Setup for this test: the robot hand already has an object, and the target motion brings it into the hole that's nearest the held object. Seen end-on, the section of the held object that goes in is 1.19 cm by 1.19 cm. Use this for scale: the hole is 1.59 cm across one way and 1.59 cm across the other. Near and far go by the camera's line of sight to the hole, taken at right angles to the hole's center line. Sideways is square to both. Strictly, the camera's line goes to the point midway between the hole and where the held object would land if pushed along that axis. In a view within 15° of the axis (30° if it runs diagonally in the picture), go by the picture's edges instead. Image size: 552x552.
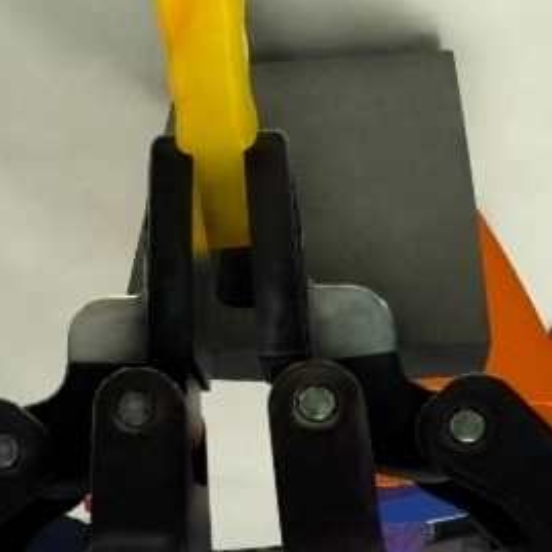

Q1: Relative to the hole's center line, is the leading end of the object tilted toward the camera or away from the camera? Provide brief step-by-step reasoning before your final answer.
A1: If it were straight, the object would be seen about 36° from end-on
It's seen about 46° from end-on
Its back end leans 46 - 36 = 10° away from the camera, so its leading end points toward the camera
Answer: Toward
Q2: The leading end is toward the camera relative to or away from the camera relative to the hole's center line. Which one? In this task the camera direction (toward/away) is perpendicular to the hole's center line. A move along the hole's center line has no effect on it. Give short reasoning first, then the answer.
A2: Leading end at [231, 230], hole at [258, 270]
Gap along the axis ≈ 11.1 mm
Pushed straight in, it lands at [243, 261]
Its miss has a component of 13.5 px away from the camera
Scale that way ≈ 4.36 px/mm
Offset = 13.5 / 4.36 = 3.1 mm
Answer: Away
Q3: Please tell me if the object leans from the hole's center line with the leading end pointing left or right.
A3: Left
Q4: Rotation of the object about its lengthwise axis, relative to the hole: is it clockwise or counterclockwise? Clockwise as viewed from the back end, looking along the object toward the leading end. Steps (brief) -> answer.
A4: Across its leading end, its midline runs from [201, 232] to [260, 229]
Matched to the hole, that would run from [201, 229] to [260, 232]
So it's rolled about 8° counterclockwise
Answer: Counterclockwise
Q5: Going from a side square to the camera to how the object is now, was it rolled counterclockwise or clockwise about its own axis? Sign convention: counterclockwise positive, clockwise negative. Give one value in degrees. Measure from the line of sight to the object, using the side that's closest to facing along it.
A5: -6
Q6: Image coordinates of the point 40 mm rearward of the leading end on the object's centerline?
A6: [206, 33]
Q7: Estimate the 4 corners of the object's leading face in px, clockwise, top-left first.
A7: [202, 212], [260, 209], [261, 250], [199, 253]
